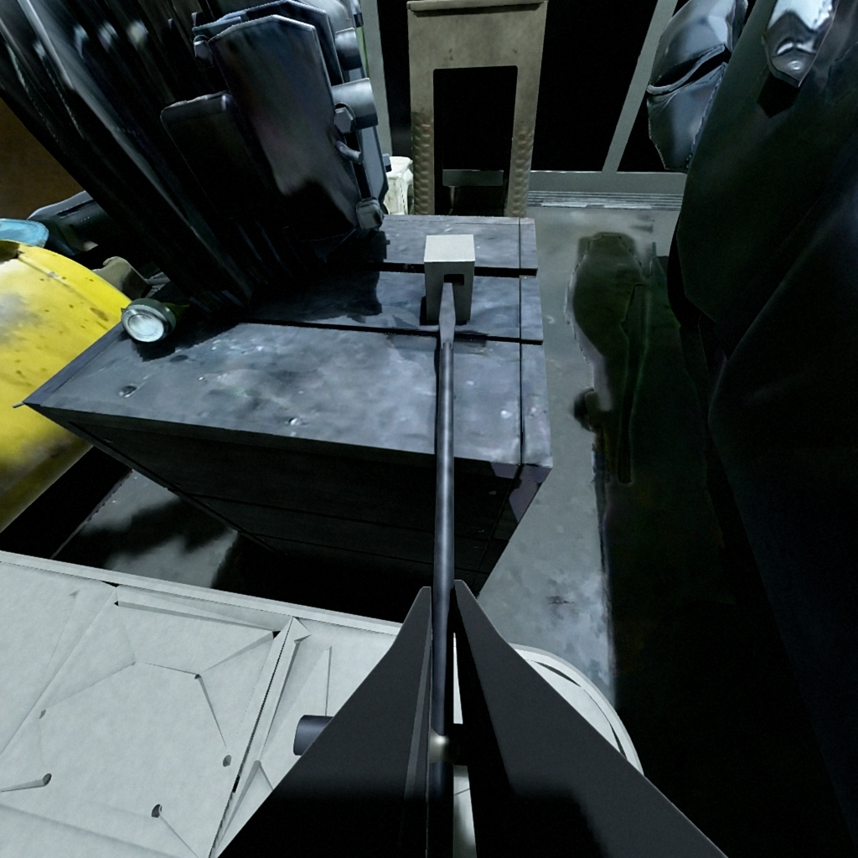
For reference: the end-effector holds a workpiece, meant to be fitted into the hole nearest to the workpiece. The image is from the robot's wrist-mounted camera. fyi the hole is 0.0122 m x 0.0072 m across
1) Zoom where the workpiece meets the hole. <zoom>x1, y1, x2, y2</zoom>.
<zoom>410, 250, 510, 350</zoom>
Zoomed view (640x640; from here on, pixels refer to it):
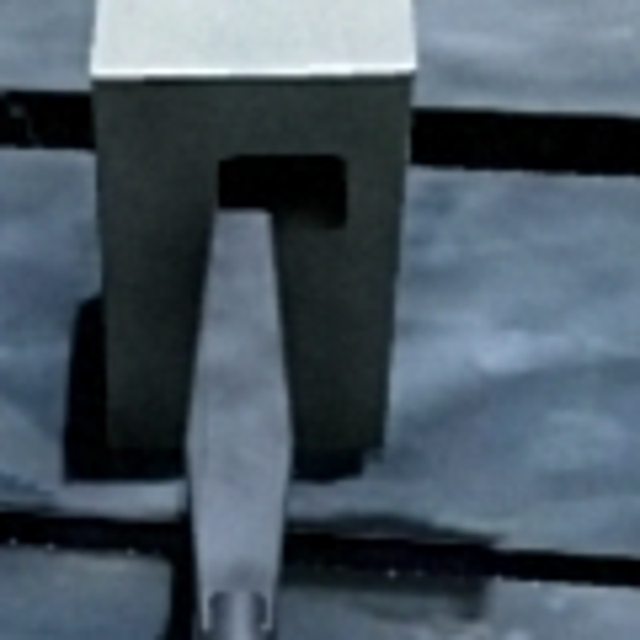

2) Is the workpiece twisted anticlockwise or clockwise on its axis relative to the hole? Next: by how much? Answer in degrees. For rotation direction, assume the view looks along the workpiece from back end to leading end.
1° clockwise

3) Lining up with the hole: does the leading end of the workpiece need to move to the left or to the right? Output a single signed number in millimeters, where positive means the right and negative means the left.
3.7

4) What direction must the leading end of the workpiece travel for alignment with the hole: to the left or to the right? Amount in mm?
3.7 mm right

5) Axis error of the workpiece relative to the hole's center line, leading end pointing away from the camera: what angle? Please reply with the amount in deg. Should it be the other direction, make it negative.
-8

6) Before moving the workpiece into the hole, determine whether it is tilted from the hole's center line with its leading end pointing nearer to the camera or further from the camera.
nearer
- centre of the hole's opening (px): (282, 195)
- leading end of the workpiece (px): (241, 214)
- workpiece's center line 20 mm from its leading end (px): (239, 368)
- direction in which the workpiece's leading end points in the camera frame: [0.04, -0.88, 0.46]
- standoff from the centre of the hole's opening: 3.3 mm
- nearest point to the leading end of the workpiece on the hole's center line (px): (282, 213)
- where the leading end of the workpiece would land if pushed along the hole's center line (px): (241, 195)
